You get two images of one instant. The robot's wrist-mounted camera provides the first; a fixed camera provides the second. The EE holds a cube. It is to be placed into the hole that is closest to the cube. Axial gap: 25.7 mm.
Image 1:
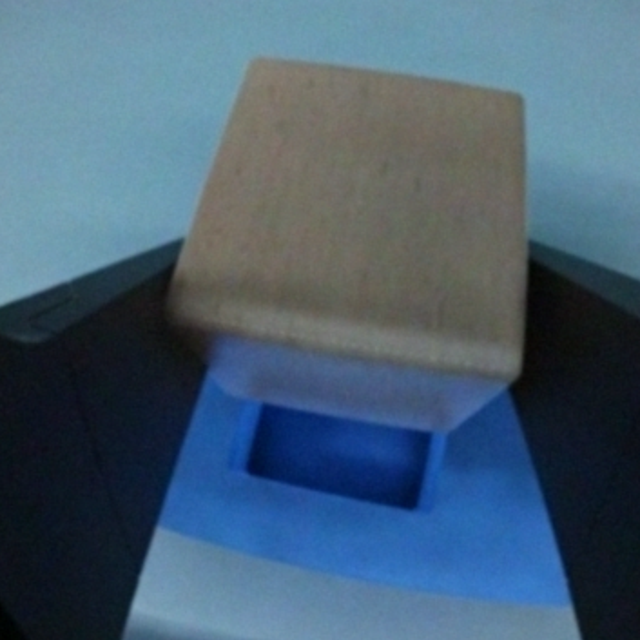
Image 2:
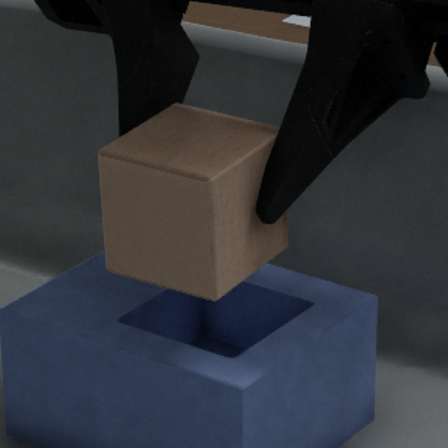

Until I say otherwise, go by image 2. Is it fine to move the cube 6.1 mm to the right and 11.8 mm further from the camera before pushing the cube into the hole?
Not yet. Tilt the cube's top 2° further from the camera, pivoting on its leading end. Roll it 2° clockwise, as seen from its top. Then make that move, and guide it straight in.
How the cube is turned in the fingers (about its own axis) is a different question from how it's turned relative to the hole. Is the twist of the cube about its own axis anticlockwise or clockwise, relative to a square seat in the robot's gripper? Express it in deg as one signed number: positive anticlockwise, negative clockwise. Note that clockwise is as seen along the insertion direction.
-10
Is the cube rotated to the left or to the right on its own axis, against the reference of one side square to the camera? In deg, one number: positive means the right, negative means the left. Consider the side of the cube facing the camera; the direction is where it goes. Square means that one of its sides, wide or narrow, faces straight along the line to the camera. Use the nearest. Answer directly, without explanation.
-35
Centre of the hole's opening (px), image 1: [350, 392]
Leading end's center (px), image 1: [356, 307]
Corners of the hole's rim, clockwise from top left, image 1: [276, 276], [467, 313], [431, 516], [224, 471]
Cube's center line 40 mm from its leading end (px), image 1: [365, 206]
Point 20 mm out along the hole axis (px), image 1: [352, 376]
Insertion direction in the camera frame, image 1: [0.07, 0.39, 0.92]
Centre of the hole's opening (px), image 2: [216, 312]
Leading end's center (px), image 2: [198, 260]
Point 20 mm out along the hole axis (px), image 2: [216, 260]
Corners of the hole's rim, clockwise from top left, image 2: [114, 320], [201, 268], [316, 303], [233, 359]
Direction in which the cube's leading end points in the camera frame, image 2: [0.01, 0.86, 0.50]
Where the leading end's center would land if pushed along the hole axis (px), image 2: [199, 327]
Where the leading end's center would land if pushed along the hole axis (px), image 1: [353, 340]
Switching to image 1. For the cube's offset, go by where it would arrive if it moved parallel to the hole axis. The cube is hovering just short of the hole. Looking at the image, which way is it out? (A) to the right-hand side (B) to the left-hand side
A
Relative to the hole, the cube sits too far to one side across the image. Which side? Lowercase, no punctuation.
right
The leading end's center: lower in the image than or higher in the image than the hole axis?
Higher
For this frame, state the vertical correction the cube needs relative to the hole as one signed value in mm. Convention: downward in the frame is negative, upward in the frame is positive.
-13.3 mm
